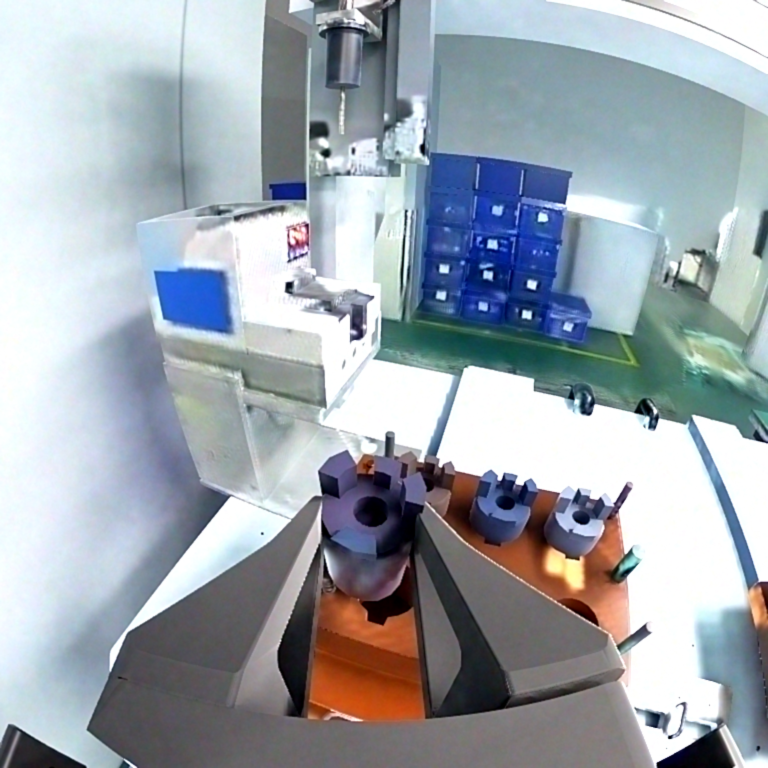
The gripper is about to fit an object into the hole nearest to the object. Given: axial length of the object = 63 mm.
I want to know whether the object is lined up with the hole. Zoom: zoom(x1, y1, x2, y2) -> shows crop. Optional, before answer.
zoom(200, 380, 500, 680)
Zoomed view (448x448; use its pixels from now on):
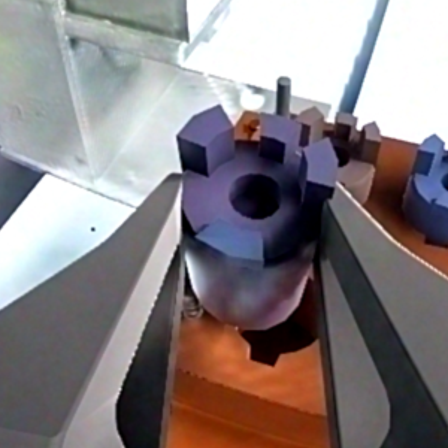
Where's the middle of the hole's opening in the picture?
[278, 315]
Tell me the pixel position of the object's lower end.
[248, 280]
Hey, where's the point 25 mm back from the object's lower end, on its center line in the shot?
[249, 246]
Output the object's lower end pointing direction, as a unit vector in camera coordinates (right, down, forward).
[-0.05, 0.72, 0.69]
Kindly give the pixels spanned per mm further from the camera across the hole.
2.9
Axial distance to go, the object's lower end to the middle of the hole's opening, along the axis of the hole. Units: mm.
21 mm
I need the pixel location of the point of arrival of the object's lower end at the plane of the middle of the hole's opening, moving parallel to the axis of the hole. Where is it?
[248, 314]
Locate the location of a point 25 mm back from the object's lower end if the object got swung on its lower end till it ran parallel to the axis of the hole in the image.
[248, 227]
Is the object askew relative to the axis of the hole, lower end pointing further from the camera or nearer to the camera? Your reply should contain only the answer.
Further
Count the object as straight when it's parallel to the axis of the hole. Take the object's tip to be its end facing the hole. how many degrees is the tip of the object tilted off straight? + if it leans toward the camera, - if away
-11°
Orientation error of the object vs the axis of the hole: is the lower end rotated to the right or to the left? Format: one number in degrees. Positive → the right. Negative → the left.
-1
